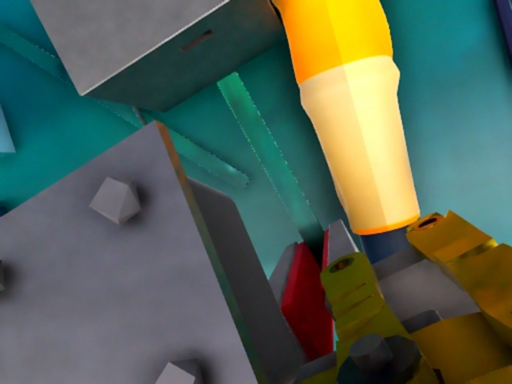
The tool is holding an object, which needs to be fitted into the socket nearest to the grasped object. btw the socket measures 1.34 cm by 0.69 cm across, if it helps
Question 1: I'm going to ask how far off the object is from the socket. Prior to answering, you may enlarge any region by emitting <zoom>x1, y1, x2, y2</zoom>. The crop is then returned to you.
<zoom>110, 10, 280, 180</zoom>
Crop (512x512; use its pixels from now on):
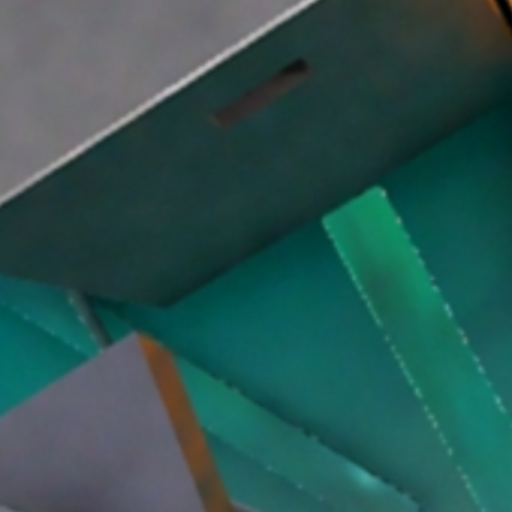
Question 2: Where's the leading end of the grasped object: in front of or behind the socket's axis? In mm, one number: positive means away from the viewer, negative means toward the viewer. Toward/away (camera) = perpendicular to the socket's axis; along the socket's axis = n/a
2.0
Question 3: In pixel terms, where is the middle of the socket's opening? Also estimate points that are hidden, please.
(261, 95)
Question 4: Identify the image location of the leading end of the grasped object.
(350, 202)
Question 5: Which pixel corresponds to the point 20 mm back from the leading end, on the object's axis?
(431, 349)
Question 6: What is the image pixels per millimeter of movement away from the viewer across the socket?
3.1
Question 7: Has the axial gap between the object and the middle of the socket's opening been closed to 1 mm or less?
No
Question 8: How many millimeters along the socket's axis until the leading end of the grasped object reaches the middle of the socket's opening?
15.7 mm
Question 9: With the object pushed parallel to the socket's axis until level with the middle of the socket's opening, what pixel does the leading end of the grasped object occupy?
(289, 87)
